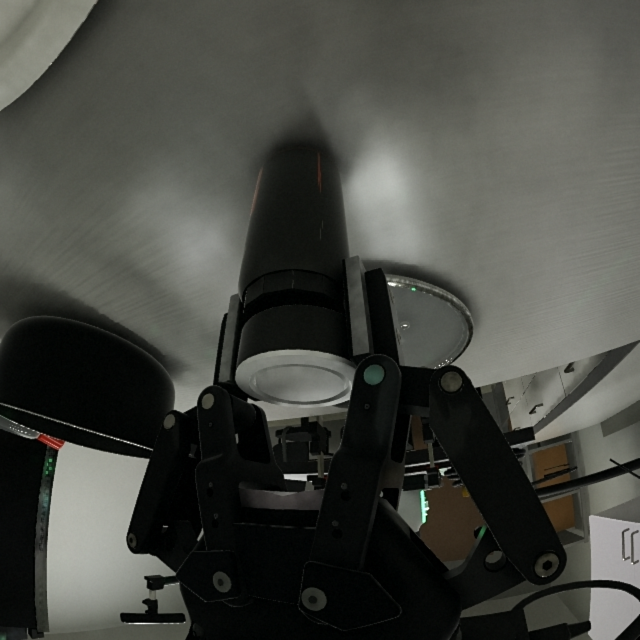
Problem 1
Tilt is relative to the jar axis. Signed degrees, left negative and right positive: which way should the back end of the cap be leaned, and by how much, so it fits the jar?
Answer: +2°
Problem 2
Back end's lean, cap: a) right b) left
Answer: b
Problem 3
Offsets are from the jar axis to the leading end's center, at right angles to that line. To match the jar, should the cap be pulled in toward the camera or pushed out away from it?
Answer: Pulled in
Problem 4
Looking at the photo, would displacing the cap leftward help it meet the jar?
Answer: Yes
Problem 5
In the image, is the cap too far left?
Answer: No
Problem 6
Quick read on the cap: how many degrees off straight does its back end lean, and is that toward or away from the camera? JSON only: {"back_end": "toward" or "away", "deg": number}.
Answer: {"back_end": "toward", "deg": 4}
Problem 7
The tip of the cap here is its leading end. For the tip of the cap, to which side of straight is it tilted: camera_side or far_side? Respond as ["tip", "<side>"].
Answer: ["tip", "far_side"]
